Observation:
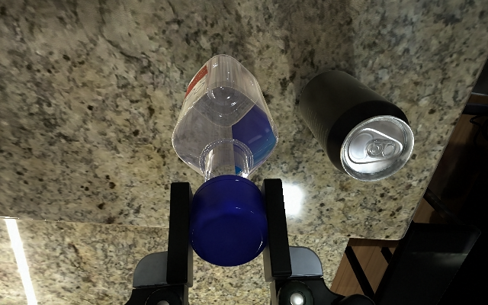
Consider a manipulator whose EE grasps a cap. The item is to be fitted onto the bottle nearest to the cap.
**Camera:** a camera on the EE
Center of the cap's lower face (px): (228, 205)
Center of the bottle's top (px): (227, 181)
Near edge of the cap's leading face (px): (227, 174)
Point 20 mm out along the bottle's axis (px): (228, 204)
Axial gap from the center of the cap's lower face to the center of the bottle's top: 33.0 mm
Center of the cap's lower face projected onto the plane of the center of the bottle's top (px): (226, 166)
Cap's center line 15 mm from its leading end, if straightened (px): (229, 229)
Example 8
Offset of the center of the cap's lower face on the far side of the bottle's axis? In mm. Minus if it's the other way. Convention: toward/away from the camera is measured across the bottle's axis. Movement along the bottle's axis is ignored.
-9.4
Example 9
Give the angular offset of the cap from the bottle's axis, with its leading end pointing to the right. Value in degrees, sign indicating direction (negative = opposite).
0
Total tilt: 2 degrees
